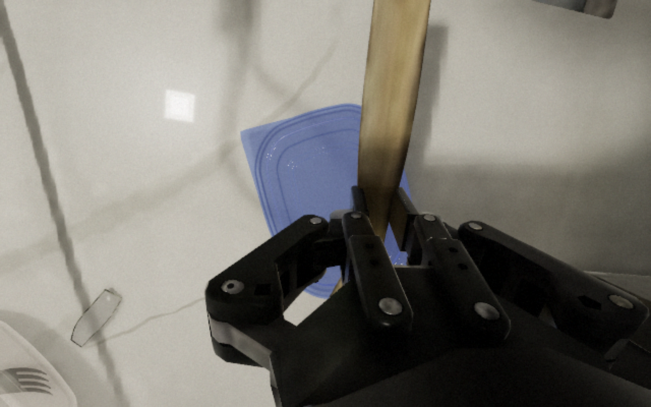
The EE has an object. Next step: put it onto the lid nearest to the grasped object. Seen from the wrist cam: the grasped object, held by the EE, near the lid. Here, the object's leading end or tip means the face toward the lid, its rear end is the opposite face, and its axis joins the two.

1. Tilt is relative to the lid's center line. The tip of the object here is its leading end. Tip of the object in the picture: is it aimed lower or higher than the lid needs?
higher

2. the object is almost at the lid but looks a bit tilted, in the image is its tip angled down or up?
its tip is angled up.

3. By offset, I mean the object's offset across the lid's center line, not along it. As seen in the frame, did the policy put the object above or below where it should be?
Above

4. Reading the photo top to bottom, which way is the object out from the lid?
Toward the top

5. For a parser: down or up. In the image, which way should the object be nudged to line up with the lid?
down

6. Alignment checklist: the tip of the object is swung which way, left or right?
right

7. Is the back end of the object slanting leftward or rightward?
It slants leftward.

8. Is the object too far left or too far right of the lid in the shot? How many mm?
Right, 15.1 mm
